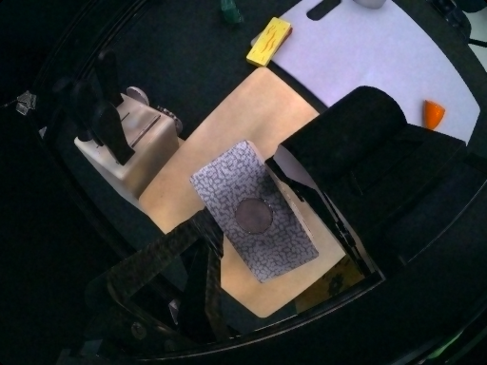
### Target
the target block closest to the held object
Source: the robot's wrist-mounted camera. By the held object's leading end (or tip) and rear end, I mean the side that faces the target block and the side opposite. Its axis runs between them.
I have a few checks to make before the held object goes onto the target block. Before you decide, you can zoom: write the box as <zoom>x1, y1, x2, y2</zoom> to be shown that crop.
<zoom>170, 40, 420, 290</zoom>
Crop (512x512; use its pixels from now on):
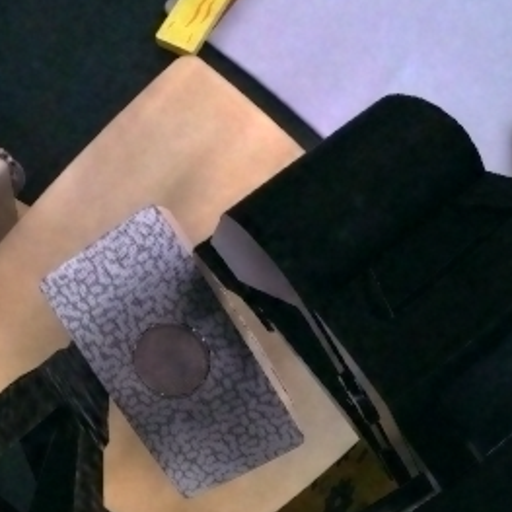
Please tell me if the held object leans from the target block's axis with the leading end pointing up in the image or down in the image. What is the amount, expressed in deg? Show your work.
Leading end at [181, 343]
20 mm back along its center line: [171, 365]
If it were straight, that would be at [179, 360]
The difference has a component of 5.5 px down in the image
At about 4.02 px/mm, that's 5.5 / 4.02 = 1.4 mm
Its rear end leans asin(1.4 / 20) = 4° that way, so its leading end points up in the image
Answer: up, 4°
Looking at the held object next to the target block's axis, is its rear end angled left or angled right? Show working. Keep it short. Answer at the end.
Leading end at [181, 343]
20 mm back along its center line: [171, 365]
If it were straight, that would be at [179, 360]
The difference has a component of 7.0 px left
At about 4.17 px/mm, that's 7.0 / 4.17 = 1.7 mm
Its rear end leans asin(1.7 / 20) = 5° that way, so its leading end points right
Answer: left
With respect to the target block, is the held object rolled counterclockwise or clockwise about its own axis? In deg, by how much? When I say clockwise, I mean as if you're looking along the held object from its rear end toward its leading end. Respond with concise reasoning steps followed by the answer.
Across its leading end, its midline runs from [114, 239] to [243, 437]
Matched to the target block, that would run from [112, 241] to [245, 436]
So it's rolled about 1° clockwise
Answer: clockwise, 1°
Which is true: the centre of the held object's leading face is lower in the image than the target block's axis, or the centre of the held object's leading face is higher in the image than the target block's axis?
higher
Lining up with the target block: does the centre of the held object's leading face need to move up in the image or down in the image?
down
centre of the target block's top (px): [187, 348]
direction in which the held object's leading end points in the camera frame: [0.19, -0.15, 0.97]
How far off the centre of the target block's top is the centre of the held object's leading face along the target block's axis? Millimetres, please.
Unclear from nearly end-on: roughly 0 to 11 mm. A side view would help.
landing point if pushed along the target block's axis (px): [182, 339]
